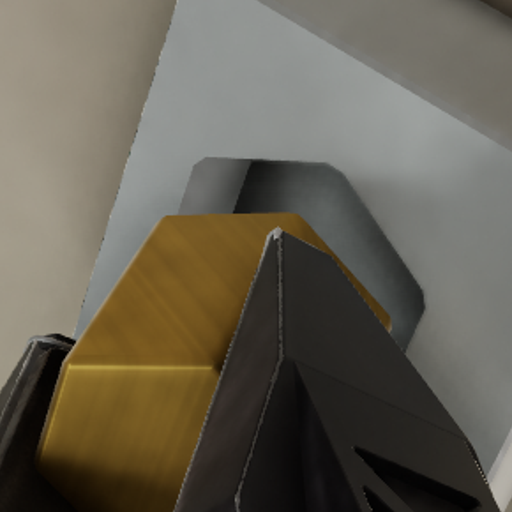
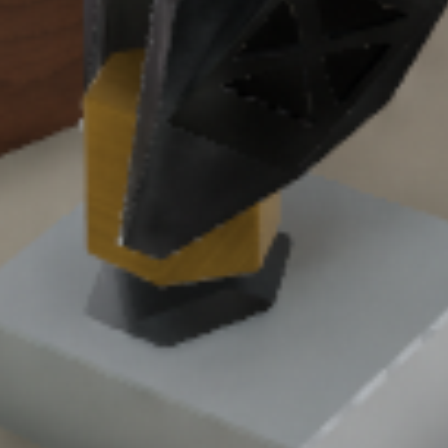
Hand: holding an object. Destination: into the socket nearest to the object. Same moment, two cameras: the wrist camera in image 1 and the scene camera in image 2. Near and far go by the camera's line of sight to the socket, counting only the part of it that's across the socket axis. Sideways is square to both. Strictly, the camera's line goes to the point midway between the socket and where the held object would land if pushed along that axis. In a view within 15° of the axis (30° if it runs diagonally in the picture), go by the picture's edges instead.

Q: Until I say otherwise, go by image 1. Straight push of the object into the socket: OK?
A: Not yet. Tilt the object's back end 14° up in the image and 2° away from the camera, pivoting on its leading end. Then guide it straight in.
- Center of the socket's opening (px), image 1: (287, 287)
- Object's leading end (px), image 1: (259, 316)
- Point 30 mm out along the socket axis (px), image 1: (74, 464)
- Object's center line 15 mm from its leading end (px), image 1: (195, 432)
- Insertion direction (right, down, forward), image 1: [0.45, -0.42, 0.79]
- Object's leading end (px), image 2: (183, 241)
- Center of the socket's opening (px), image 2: (189, 275)
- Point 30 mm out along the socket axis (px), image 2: (133, 58)
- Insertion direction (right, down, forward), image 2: [0.20, 0.82, 0.54]
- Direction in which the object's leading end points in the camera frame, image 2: [0.00, 0.90, 0.43]
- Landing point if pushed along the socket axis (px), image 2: (191, 275)
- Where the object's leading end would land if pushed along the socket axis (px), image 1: (289, 291)
